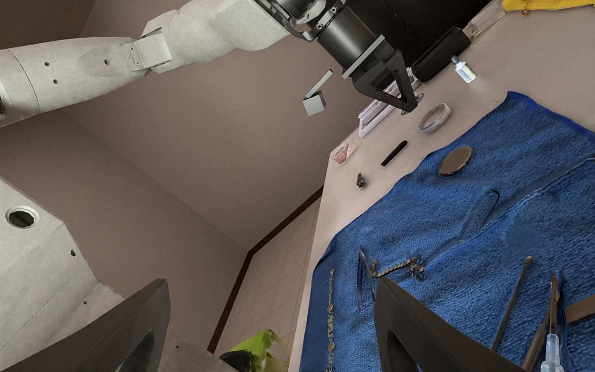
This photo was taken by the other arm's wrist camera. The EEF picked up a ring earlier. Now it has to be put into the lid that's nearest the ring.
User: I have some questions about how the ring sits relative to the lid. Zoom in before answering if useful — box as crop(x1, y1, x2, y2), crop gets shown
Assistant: crop(380, 70, 480, 170)
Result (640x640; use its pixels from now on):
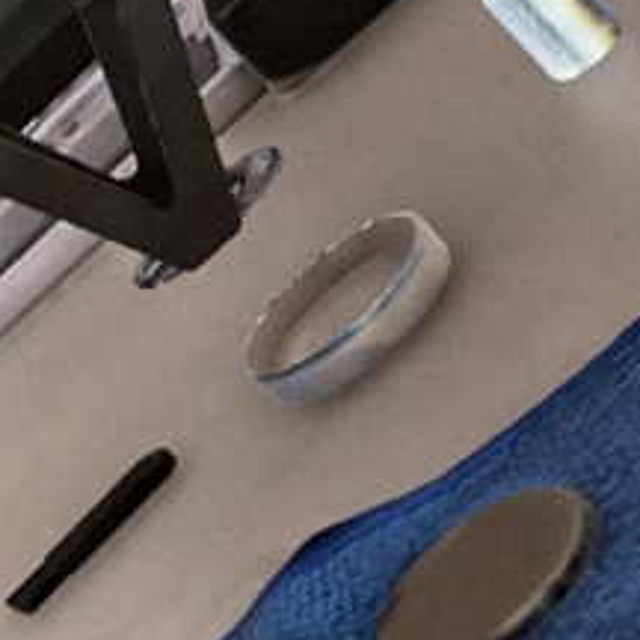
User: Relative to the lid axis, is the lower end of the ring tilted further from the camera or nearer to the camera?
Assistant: nearer
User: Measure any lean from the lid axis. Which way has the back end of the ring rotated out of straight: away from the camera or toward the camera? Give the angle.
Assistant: Away from the camera, 3°
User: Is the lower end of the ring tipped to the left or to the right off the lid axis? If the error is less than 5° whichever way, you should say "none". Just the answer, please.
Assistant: none
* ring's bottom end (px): (211, 224)
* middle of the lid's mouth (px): (329, 295)
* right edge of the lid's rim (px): (412, 219)
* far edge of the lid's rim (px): (304, 270)
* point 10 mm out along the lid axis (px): (299, 264)
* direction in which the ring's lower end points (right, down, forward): [0.75, 0.64, 0.17]
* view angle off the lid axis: 70°
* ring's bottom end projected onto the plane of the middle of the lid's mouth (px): (304, 317)
